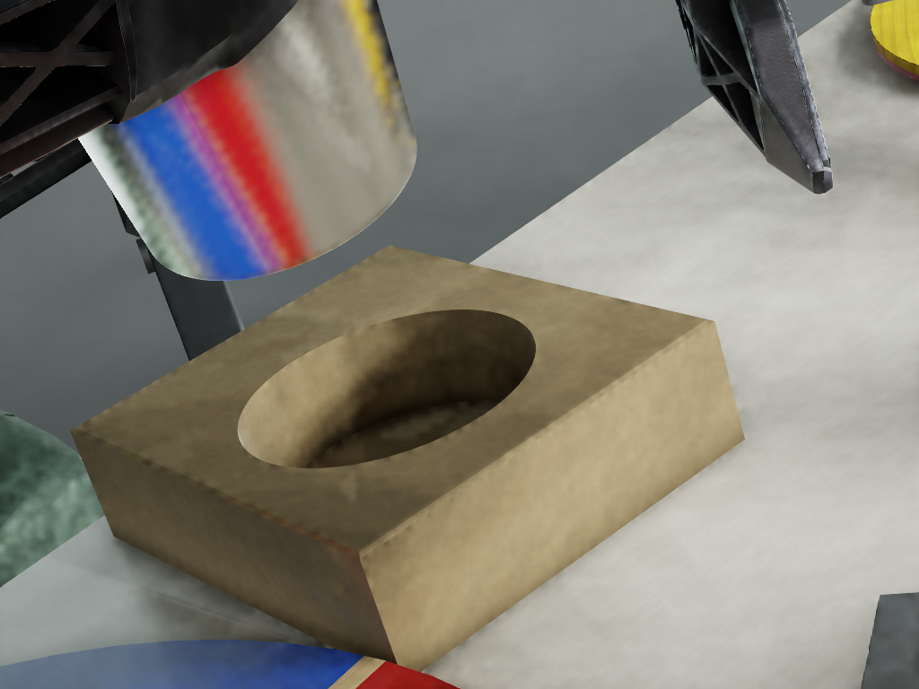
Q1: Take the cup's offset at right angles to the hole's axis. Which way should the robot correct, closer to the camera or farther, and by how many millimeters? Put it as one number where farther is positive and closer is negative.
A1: +4.3 mm
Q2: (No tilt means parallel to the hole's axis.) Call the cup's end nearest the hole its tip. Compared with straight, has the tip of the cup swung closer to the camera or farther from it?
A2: farther
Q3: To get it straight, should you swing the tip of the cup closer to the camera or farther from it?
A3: closer
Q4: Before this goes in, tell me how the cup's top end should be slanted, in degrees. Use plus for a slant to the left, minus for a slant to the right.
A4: -4°
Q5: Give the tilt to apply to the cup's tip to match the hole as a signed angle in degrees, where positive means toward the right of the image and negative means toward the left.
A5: -4°
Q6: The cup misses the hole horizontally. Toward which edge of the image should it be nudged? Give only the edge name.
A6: right
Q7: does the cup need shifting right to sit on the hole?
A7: yes
